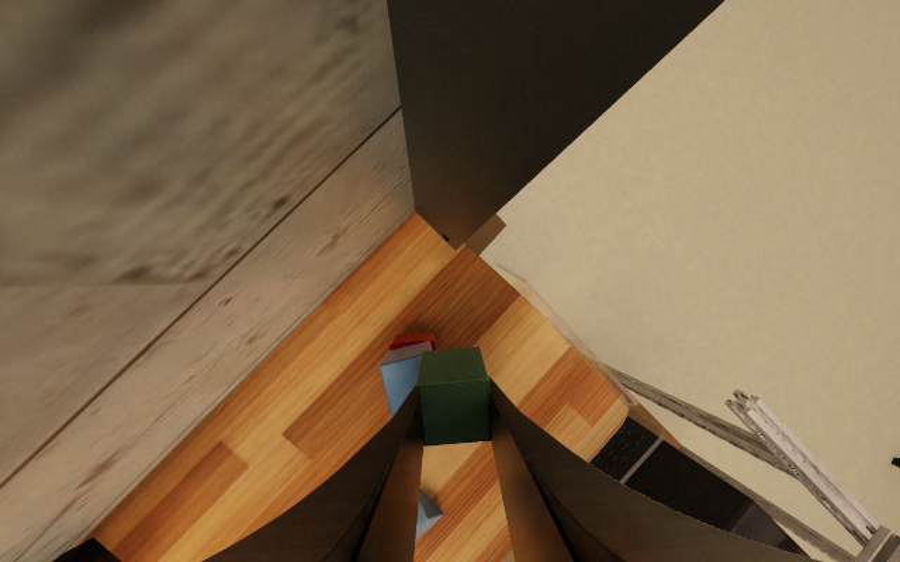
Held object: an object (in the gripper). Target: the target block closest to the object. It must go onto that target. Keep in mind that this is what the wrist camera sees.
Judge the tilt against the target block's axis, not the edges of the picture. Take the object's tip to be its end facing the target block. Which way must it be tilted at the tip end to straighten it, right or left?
left

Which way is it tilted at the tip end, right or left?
right

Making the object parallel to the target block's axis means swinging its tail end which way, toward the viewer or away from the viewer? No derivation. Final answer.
Toward

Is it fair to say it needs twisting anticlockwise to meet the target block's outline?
Yes

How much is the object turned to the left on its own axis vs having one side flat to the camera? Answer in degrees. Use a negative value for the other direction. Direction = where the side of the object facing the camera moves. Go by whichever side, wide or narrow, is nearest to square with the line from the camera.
1.6

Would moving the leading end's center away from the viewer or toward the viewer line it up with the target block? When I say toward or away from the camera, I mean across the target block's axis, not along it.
Away

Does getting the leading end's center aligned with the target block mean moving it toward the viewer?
No
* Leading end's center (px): (453, 373)
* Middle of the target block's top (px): (410, 384)
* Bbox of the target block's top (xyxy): [378, 352, 442, 417]
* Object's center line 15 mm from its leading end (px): (454, 392)
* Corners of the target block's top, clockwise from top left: (378, 365), (431, 352), (442, 403), (390, 417)
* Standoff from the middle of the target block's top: 12.9 mm
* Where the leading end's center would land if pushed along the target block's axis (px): (450, 365)
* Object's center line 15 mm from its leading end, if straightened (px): (456, 385)
